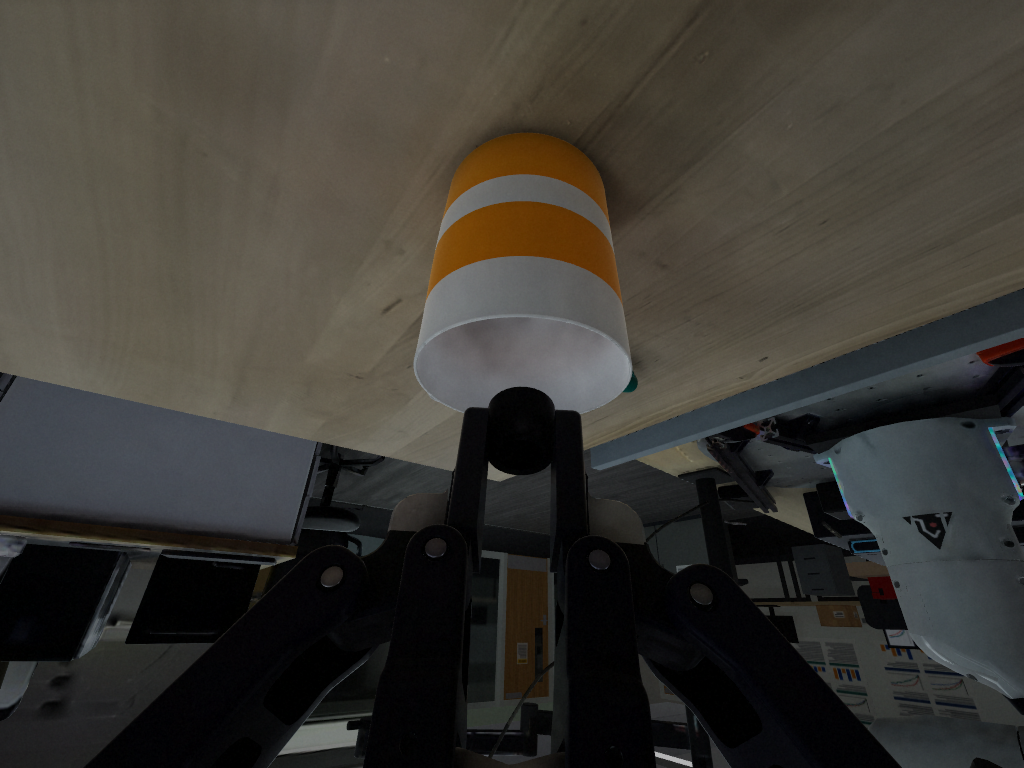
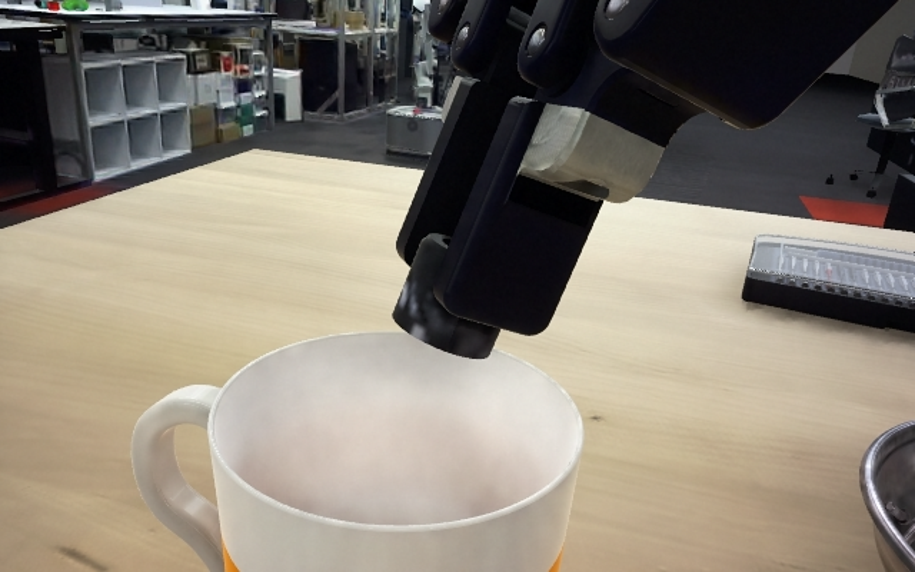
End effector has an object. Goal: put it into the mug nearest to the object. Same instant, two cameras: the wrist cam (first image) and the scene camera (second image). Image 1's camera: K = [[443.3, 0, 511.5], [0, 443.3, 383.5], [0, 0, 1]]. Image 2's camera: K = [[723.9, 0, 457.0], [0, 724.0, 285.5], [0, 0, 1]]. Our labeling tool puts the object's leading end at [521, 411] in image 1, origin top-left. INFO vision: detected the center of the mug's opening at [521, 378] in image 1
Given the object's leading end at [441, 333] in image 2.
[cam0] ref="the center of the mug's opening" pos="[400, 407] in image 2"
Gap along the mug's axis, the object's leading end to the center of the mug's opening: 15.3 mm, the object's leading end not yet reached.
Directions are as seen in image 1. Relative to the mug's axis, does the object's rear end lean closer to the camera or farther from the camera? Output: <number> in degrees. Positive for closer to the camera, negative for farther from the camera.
20
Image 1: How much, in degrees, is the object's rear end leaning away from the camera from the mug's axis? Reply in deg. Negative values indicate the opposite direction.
-20
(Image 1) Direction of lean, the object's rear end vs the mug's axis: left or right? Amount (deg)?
0 degrees
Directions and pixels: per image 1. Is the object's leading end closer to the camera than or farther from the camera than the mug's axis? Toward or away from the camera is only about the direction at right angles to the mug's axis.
Closer
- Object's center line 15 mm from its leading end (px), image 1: [520, 449]
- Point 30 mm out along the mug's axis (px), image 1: [520, 465]
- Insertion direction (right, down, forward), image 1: [0.03, -0.88, 0.47]
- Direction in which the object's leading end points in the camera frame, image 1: [0.04, -0.67, 0.74]
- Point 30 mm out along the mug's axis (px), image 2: [407, 264]
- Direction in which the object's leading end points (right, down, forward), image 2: [-0.38, 0.90, 0.21]
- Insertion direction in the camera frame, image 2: [-0.07, 0.93, 0.36]
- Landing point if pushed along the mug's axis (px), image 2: [436, 402]
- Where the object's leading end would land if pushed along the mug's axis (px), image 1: [522, 367]
